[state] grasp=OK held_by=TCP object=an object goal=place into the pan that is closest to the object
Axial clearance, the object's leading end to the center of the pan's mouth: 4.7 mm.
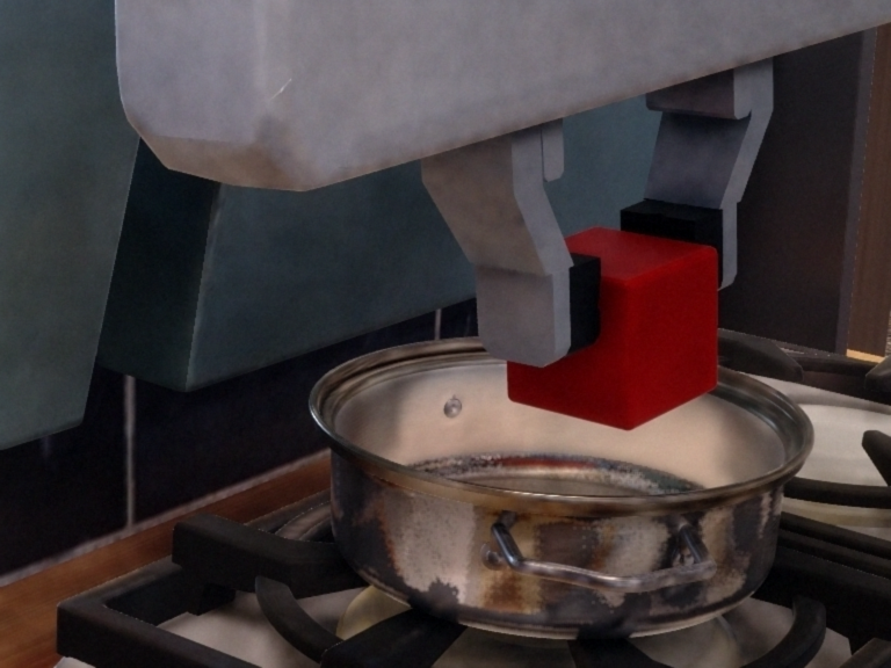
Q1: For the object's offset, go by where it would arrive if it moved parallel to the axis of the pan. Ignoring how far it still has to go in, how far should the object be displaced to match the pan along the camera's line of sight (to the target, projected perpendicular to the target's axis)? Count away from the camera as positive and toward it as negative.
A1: +5 mm
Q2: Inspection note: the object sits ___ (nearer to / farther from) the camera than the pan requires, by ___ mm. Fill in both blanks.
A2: Nearer to, 5 mm
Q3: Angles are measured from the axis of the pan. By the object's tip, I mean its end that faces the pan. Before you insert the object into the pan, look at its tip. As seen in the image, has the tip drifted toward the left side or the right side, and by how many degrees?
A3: The right side, 5 degrees
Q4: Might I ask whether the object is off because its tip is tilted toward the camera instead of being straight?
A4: No
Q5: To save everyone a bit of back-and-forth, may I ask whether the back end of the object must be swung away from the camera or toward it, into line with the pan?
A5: Away
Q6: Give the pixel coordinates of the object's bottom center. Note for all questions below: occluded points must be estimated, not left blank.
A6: (612, 396)
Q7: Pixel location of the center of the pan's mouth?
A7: (560, 407)
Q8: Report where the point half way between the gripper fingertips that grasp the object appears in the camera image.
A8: (613, 327)
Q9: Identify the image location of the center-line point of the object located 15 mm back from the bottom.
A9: (611, 322)
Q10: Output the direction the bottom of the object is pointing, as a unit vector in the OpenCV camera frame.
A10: [0.04, 0.95, 0.31]
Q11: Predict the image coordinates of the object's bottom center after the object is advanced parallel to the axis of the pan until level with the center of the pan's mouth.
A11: (610, 419)
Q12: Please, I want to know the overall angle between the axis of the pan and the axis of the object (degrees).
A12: 6
